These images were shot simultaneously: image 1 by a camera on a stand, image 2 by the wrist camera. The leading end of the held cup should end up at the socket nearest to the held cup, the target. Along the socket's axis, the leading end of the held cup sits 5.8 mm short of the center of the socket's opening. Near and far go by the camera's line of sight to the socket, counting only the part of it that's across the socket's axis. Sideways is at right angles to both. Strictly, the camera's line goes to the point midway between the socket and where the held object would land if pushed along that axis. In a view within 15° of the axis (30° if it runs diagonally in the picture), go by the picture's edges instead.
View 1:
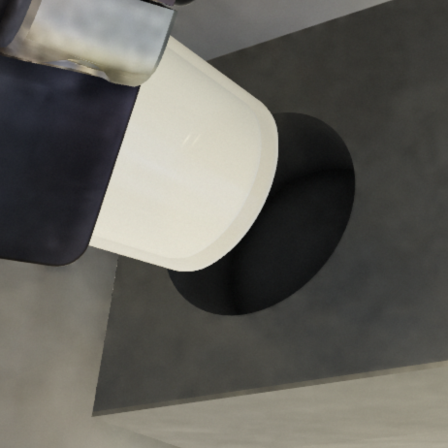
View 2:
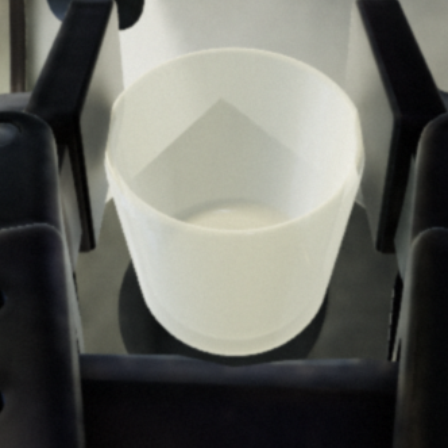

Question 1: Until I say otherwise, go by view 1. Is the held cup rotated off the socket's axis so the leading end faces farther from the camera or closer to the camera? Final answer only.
Closer

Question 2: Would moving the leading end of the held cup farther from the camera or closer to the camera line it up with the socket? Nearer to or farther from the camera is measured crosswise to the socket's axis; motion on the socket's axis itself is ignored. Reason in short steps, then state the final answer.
View 1: leading end at (223, 187), socket at (255, 208)
View 2: leading end at (232, 277), socket at (219, 294)
Let g be the gap along the axis, d the offset away from view 1's camera, and s the offset downward in view 1
s ≈ 0.7 mm
In view 1 it looks 6.9 mm out along the axis: 0.69 g + 0.73 d = 6.9
In view 2 it looks 1.1 mm out along the axis: 0.45 g - 0.49 d + 0.75 s = 1.1
Solving: g = 5.7 mm, d = 4.1 mm
Answer: Closer

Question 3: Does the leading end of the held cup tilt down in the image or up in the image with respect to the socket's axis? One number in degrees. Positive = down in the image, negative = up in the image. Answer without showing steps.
-11
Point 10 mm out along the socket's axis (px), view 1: (224, 183)
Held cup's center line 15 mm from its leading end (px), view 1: (153, 153)
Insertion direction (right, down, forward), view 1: [0.43, 0.46, 0.78]
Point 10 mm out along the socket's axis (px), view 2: (205, 273)
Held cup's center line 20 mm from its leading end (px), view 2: (232, 208)
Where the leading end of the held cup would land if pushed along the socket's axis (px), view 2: (240, 289)
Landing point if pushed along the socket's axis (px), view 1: (240, 201)

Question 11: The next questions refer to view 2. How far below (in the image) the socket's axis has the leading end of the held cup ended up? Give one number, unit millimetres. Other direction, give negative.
-0.5

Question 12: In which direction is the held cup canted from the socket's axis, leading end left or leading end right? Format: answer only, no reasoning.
Left
